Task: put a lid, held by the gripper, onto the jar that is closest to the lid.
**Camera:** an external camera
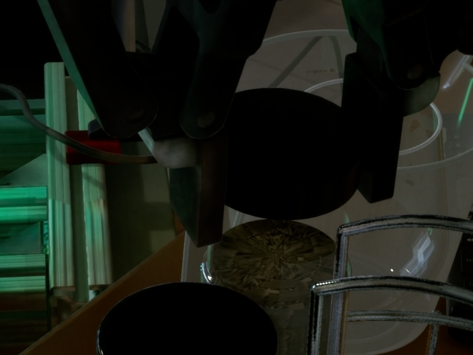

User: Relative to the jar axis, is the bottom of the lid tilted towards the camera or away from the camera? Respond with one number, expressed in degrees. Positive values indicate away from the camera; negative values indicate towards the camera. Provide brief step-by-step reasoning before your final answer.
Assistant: If it were straight, the lid would be seen about 57° from end-on
It's seen about 54° from end-on
Its rear end leans 57 - 54 = 3° towards the camera, so its bottom points away from the camera
=> 3
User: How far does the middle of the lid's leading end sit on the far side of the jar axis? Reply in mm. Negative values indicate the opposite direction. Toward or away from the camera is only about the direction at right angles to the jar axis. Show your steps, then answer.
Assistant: Bottom at [277, 169], jar at [276, 256]
Gap along the axis ≈ 28.2 mm
Pushed straight on, it lands at [272, 252]
Its miss has a component of 3.4 px away from the camera
Scale that way ≈ 2.1 px/mm
Offset = 3.4 / 2.1 = 1.6 mm
=> 1.6
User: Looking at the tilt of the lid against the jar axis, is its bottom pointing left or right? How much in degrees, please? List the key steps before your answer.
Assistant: Bottom at [277, 169]
10 mm back along its center line: [280, 139]
If it were straight, that would be at [278, 138]
The difference has a component of 1.8 px right
At about 3.72 px/mm, that's 1.8 / 3.72 = 0.5 mm
Its rear end leans asin(0.5 / 10) = 3° that way, so its bottom points left
=> 3° left
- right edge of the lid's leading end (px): [359, 177]
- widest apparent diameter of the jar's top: 131 px
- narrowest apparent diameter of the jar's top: 78 px
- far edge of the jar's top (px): [278, 218]
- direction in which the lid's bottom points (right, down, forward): [-0.08, 0.80, 0.60]
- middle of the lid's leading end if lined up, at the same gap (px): [281, 172]
